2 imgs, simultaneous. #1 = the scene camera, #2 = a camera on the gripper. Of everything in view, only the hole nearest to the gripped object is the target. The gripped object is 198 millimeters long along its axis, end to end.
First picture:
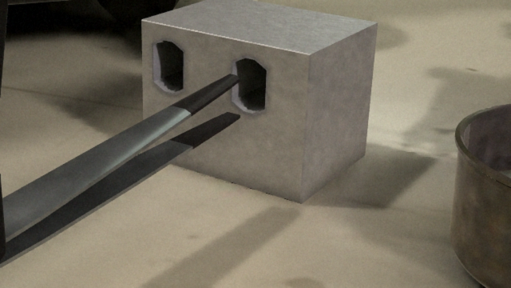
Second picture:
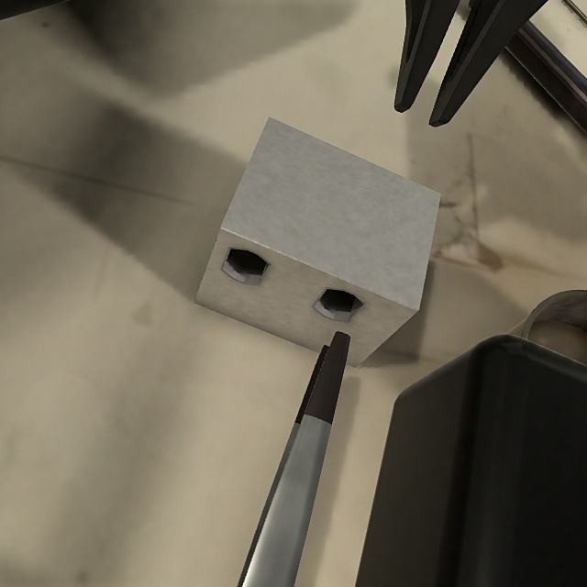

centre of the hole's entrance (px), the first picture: [248, 85]
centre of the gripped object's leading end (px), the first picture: [233, 96]
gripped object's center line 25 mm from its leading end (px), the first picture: [189, 122]
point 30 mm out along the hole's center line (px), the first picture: [199, 109]
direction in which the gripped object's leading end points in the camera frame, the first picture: [0.53, -0.37, 0.77]
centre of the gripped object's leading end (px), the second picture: [336, 341]
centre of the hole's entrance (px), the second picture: [338, 305]
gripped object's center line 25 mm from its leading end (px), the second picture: [316, 409]
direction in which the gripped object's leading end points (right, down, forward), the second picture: [0.29, -0.83, 0.48]
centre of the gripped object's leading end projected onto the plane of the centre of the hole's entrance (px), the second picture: [345, 307]
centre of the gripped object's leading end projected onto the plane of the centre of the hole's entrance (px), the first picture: [255, 86]
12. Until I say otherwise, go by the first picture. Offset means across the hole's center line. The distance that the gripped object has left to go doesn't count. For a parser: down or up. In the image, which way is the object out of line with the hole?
down
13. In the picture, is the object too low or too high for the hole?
It's too low in the picture.
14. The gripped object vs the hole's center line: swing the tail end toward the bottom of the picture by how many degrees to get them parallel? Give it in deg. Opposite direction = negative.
-2.9
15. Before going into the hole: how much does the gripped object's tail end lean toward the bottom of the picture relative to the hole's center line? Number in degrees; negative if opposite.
2.9
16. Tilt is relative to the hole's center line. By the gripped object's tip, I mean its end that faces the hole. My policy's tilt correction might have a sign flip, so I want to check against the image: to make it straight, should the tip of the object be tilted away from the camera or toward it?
The tip should be tilted away from the camera.
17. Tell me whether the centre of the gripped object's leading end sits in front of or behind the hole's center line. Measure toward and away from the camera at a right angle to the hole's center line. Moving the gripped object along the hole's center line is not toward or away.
in front
